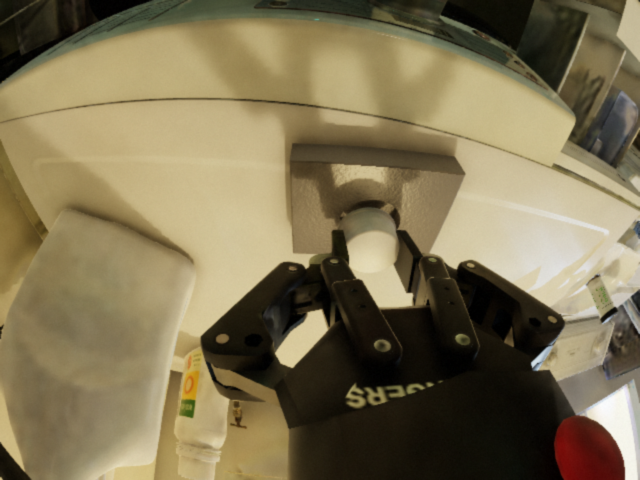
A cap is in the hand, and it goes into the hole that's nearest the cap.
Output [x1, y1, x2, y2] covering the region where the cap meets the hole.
[310, 170, 430, 290]
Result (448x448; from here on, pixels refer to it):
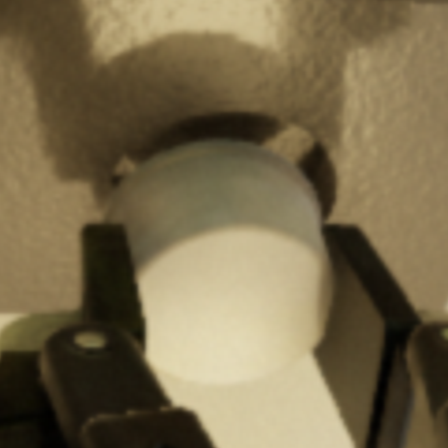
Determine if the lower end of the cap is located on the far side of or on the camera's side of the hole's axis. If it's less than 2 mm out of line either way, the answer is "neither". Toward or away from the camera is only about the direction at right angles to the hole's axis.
neither
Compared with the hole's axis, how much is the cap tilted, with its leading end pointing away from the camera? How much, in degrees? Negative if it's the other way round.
9
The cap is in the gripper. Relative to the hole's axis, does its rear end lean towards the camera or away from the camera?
Towards
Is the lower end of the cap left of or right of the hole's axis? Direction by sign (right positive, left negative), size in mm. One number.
-2.8
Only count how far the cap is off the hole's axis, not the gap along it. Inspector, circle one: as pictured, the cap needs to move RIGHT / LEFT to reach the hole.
Right
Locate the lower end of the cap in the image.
(211, 232)
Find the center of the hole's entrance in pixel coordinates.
(222, 200)
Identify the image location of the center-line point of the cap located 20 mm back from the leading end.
(227, 310)
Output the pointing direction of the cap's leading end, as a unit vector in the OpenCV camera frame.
[0.00, -0.63, 0.78]
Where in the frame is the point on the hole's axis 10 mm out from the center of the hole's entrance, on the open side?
(229, 242)
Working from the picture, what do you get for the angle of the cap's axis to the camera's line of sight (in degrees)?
38°
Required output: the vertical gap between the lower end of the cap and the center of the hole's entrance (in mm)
6.7 mm
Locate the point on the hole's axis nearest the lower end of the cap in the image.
(227, 228)
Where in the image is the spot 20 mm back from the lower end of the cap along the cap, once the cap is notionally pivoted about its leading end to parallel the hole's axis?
(223, 325)
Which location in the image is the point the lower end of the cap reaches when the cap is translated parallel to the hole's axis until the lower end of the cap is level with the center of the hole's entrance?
(206, 203)
